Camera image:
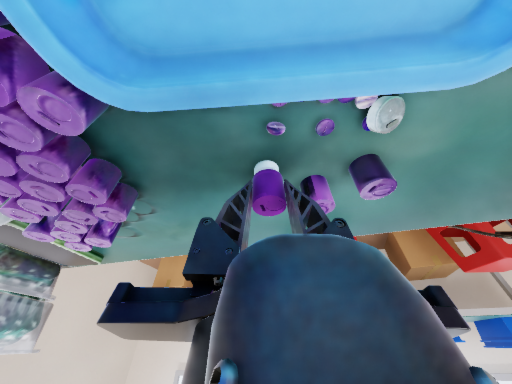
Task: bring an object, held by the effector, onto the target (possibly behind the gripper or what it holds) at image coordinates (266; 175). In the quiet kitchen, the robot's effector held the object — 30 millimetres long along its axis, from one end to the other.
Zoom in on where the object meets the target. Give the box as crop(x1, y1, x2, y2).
crop(220, 150, 320, 250)
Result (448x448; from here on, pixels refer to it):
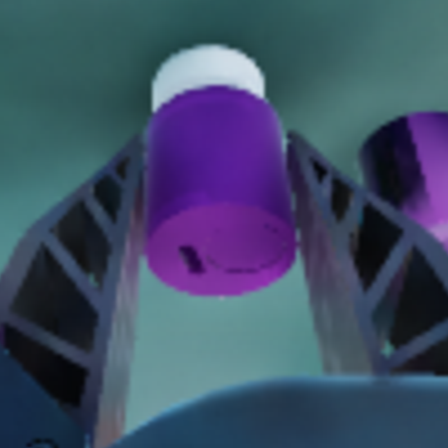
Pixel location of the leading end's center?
x=213, y=135
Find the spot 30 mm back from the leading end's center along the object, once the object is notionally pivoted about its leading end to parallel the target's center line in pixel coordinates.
x=222, y=258
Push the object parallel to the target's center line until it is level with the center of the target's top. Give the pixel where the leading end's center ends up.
x=212, y=123
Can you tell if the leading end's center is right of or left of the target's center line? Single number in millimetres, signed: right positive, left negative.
0.4
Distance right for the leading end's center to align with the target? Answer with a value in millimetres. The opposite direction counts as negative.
-0.4
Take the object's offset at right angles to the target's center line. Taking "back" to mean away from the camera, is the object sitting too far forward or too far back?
too far back
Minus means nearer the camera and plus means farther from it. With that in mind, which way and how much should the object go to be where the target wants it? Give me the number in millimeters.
-2.5 mm
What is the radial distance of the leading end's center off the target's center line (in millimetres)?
2.5 mm
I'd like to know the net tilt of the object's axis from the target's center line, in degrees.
2°
